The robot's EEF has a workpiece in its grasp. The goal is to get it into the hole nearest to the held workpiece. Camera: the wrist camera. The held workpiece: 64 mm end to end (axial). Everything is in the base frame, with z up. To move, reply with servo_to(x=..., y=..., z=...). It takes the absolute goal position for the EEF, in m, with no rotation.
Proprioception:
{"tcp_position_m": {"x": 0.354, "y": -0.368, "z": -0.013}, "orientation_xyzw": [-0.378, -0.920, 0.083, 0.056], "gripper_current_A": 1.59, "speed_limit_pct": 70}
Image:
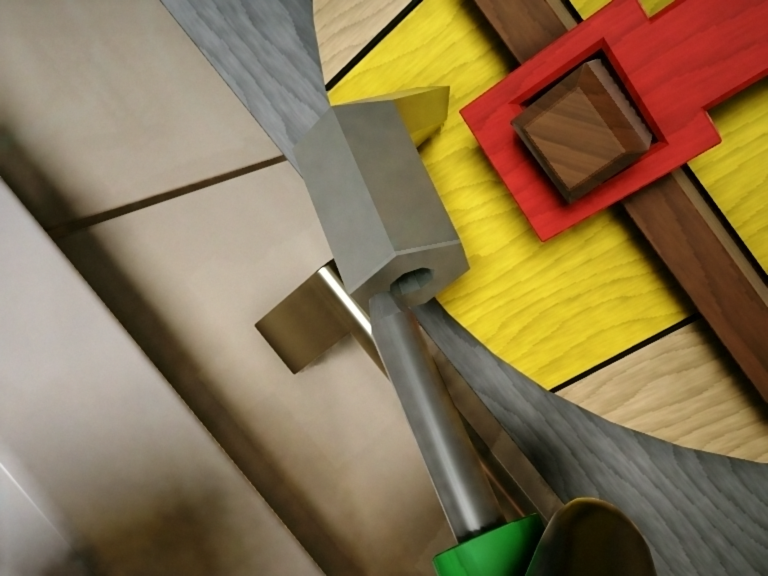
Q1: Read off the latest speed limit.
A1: 70%
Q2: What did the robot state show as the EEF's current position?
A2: {"x": 0.354, "y": -0.368, "z": -0.013}
